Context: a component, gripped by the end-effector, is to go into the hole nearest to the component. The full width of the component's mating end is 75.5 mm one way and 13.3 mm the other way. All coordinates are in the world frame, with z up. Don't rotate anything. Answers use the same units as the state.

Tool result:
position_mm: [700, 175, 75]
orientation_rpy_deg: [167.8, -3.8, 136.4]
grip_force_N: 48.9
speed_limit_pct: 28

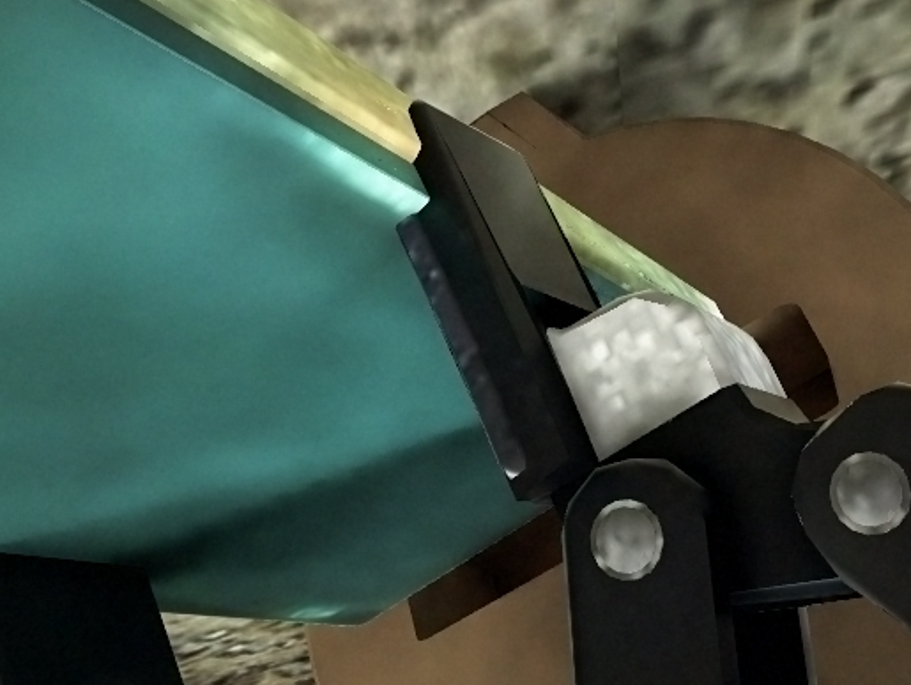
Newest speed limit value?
28%
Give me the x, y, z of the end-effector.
[700, 175, 75]
